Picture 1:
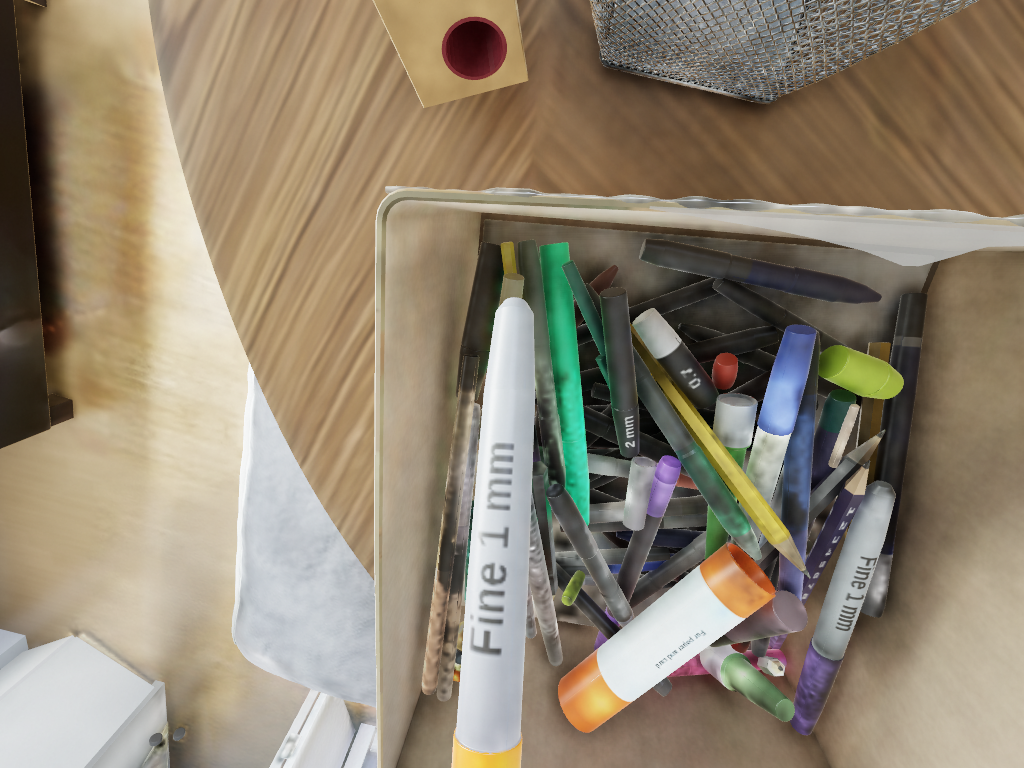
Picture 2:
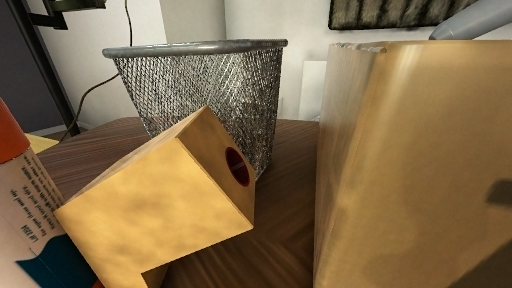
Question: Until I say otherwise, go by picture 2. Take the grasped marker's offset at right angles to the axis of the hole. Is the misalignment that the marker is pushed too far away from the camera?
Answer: Yes
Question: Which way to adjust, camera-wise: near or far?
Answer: Near.
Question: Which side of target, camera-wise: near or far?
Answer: Far.
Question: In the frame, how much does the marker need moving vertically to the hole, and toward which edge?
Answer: 7.3 mm, toward the bottom edge
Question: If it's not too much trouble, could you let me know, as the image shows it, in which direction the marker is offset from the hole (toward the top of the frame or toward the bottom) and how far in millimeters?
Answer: Toward the top of the frame, 7.3 mm
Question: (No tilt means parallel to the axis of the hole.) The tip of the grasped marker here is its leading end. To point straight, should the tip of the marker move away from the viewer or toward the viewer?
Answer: toward
